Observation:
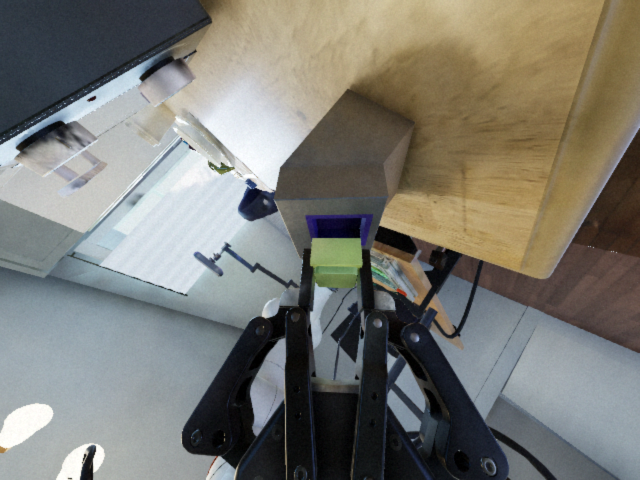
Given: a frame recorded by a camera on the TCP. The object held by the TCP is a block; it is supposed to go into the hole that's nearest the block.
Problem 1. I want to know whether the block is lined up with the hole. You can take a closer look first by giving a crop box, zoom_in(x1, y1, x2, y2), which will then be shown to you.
zoom_in(280, 190, 400, 310)
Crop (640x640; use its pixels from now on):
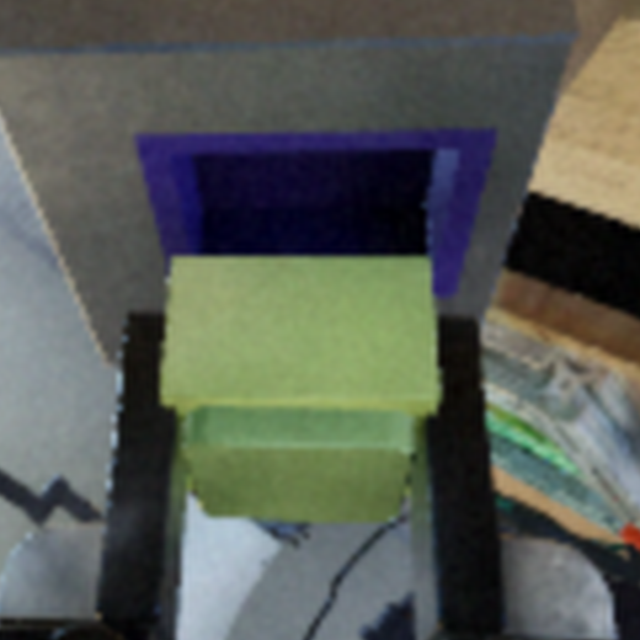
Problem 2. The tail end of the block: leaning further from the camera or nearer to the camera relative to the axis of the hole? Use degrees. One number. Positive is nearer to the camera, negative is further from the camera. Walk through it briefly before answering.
If it were straight, the block would be seen about 64° from end-on
It's seen about 61° from end-on
Its tail end leans 64 - 61 = 3° nearer to the camera, so its leading end points further from the camera
So: 3
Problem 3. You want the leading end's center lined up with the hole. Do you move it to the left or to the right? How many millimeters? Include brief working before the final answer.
Leading end at (299, 318), hole at (313, 225)
Gap along the axis ≈ 13.6 mm
Pushed straight in, it lands at (299, 232)
Its miss has a component of 13.2 px to the left
Scale that way ≈ 7.12 px/mm
Offset = 13.2 / 7.12 = 1.9 mm
So: right, 1.9 mm
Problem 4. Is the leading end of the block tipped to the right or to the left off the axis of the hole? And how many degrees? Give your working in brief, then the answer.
Leading end at (299, 318)
20 mm back along its center line: (298, 457)
If it were straight, that would be at (299, 461)
The difference has a component of 1.1 px to the left
At about 7.96 px/mm, that's 1.1 / 7.96 = 0.1 mm
Its tail end leans asin(0.1 / 20) = 0° that way
So: 0°
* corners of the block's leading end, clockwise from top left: (171, 254), (430, 256), (407, 372), (193, 369)
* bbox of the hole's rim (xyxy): [169, 148, 460, 285]
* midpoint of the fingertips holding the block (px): (299, 342)
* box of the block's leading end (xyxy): [171, 254, 430, 372]
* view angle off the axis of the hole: 59°
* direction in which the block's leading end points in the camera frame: [0.05, -0.85, 0.53]
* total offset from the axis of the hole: 2.6 mm
